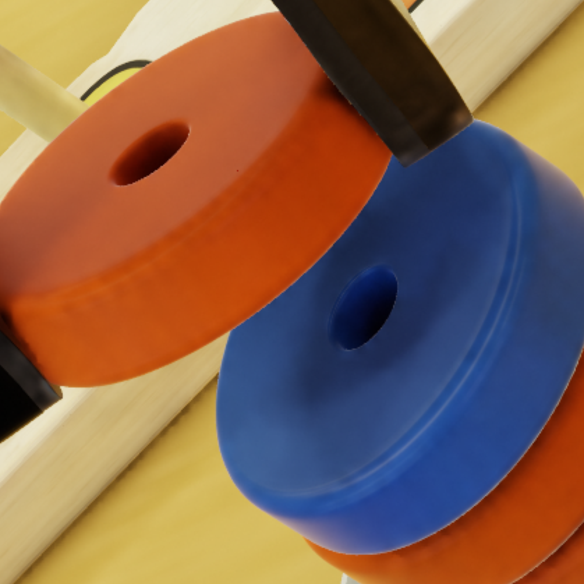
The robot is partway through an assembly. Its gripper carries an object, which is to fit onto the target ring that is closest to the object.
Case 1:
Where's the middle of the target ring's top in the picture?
[361, 307]
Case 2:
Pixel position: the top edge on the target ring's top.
[482, 119]
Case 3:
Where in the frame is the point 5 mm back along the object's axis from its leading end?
[183, 196]
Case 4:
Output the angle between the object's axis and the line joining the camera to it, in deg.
68°
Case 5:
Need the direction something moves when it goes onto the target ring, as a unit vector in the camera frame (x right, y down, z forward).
[0.73, 0.47, 0.50]
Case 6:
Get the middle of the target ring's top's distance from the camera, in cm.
58.2 cm
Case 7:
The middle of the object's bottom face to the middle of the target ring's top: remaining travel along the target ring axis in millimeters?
13.8 mm
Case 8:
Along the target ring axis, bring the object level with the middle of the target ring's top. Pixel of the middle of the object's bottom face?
[336, 317]
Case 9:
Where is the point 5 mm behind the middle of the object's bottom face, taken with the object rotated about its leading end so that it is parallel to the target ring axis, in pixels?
[174, 213]
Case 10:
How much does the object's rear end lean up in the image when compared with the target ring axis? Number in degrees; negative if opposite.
18
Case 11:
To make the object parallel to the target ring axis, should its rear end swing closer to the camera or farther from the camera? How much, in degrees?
closer, 8°
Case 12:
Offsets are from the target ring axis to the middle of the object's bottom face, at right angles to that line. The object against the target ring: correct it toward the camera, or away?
toward the camera
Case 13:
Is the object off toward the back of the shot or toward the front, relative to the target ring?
Toward the back
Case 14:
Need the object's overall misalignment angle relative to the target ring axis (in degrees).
20°
